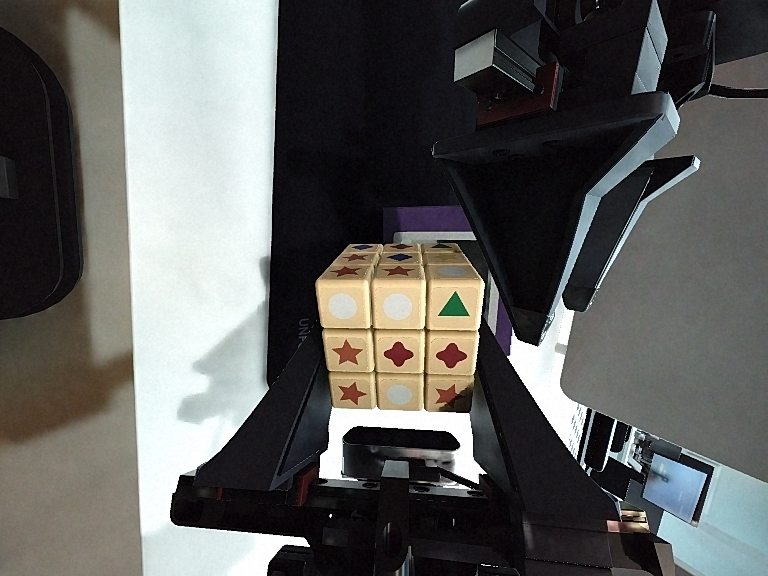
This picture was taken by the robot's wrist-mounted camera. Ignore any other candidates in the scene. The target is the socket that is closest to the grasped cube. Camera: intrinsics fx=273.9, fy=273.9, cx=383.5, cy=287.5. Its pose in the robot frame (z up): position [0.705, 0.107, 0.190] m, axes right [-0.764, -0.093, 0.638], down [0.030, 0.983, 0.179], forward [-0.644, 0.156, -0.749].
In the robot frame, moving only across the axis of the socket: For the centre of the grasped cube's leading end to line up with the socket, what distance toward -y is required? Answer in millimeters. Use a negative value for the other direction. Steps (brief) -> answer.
Move to the right ≈ 19.3 mm, along [-0.54, -0.06, 0.84]
Move toward the bottom of the picture ≈ 2.1 mm, along [-0.12, 0.99, 0.00]
y: 19.3 × -0.06 + 2.1 × 0.99 = 0.9 mm
Answer: -0.9

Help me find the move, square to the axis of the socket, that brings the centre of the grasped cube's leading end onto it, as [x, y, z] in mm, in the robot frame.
[-10.7, 0.9, 16.2]

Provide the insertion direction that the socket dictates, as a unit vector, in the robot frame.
[-0.83, -0.10, -0.54]

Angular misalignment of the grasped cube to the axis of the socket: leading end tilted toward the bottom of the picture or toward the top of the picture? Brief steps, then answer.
Leading end at (402, 292)
50 mm back along its center line: (398, 342)
If it were straight, that would be at (371, 323)
The difference has a component of 18.0 px toward the bottom of the picture
At about 2.37 px/mm, that's 18.0 / 2.37 = 7.6 mm
Its rear end leans asin(7.6 / 50) = 9° that way, so its leading end points toward the top of the picture
Answer: up

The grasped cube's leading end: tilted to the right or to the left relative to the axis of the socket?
left

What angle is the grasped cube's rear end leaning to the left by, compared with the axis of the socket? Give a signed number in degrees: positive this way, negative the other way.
-12

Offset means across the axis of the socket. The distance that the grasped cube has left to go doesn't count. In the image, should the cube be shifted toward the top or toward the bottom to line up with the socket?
Toward the bottom

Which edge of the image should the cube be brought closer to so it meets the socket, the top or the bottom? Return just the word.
bottom

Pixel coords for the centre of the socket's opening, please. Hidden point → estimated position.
(443, 284)

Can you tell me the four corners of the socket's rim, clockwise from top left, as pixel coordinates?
(400, 239), (494, 240), (487, 330), (400, 322)

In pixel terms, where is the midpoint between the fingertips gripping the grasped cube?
(400, 292)

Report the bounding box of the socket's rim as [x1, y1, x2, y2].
[400, 239, 494, 330]

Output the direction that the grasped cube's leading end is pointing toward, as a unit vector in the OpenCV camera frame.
[0.09, -0.38, 0.92]

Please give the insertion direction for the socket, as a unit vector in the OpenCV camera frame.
[0.30, -0.22, 0.93]

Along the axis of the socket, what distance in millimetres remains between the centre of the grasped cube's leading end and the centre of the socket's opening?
Can't tell exactly from nearly end-on: probably 34 to 54 mm. A look from the side would settle it.

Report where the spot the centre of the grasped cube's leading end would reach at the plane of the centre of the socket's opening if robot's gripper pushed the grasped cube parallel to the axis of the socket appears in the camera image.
(415, 279)

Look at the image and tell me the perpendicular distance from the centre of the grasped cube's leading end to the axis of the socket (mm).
19.4
